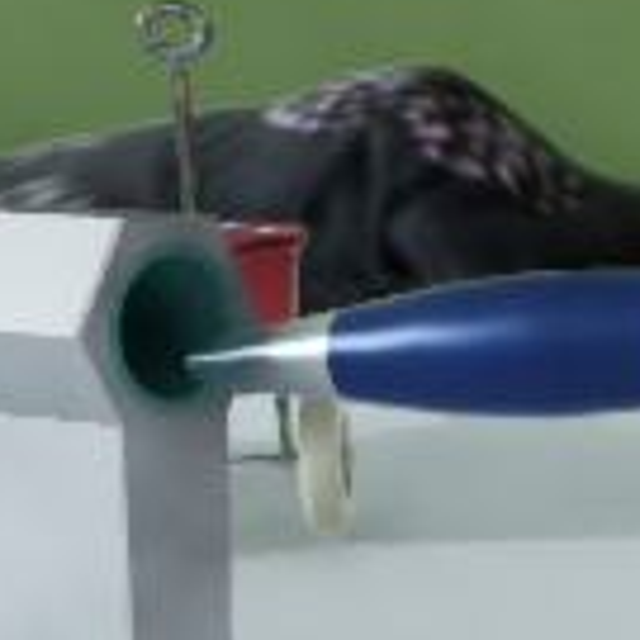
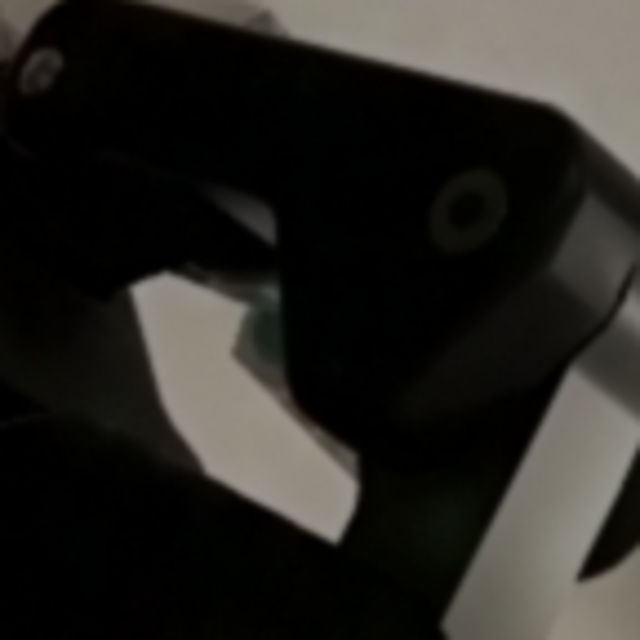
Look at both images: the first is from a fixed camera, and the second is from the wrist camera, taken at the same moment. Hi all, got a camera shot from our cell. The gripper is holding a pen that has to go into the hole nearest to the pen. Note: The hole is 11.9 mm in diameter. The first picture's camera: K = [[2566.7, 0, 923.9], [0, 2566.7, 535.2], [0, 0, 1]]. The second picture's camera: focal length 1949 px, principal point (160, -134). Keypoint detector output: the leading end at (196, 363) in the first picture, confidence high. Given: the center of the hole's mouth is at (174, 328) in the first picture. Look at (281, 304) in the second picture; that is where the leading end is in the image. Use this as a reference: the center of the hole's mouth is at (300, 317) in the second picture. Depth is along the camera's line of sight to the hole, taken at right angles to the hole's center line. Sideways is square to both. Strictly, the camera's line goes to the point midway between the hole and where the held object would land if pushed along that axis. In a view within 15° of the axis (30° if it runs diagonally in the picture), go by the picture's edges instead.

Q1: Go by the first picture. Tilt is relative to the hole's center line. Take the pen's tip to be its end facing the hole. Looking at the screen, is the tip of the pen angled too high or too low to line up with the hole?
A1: Too low

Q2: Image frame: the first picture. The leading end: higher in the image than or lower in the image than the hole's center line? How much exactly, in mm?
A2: 2.7 mm lower

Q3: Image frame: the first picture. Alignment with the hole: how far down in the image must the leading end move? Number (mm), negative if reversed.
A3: -2.7

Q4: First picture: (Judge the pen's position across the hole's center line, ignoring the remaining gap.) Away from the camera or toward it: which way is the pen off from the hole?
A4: away

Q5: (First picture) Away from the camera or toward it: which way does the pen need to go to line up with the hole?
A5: toward

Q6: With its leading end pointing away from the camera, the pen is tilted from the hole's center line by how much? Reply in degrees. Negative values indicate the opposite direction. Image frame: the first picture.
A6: -7

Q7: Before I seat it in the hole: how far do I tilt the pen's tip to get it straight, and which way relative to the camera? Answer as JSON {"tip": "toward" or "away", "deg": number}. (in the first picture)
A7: {"tip": "away", "deg": 7}

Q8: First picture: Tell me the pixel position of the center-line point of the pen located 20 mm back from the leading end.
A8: (407, 352)

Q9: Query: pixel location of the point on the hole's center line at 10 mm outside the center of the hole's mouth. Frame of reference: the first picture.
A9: (267, 335)

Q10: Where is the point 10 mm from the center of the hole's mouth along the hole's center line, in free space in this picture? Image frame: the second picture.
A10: (259, 273)

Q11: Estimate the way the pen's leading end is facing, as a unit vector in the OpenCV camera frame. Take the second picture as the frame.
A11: [0.64, 0.52, 0.57]

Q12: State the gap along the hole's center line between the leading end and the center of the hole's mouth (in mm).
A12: 0.5

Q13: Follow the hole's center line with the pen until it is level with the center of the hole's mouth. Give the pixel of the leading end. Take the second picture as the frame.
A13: (283, 306)

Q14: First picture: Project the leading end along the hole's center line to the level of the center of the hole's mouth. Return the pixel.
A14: (192, 363)

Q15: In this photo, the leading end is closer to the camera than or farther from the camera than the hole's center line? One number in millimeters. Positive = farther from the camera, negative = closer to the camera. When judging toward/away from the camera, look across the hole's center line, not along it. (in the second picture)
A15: 3.5

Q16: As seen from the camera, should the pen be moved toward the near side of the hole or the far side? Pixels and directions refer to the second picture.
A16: near
